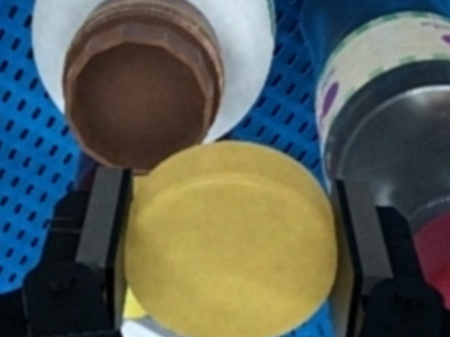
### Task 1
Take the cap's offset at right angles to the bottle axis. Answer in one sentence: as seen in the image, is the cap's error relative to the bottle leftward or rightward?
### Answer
Its error is rightward.

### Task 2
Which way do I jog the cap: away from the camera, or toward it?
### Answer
toward

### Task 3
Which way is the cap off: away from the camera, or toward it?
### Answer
away

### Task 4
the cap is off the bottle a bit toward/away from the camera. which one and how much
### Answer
away, 3.8 mm

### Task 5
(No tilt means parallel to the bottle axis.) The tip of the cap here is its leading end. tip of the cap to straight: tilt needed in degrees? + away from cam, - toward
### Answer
+7°

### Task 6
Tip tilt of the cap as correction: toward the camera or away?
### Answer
As correction, the tip should be tilted 7° away from the camera.

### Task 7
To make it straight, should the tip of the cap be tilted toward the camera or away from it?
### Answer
The tip should be tilted 7° away from the camera.
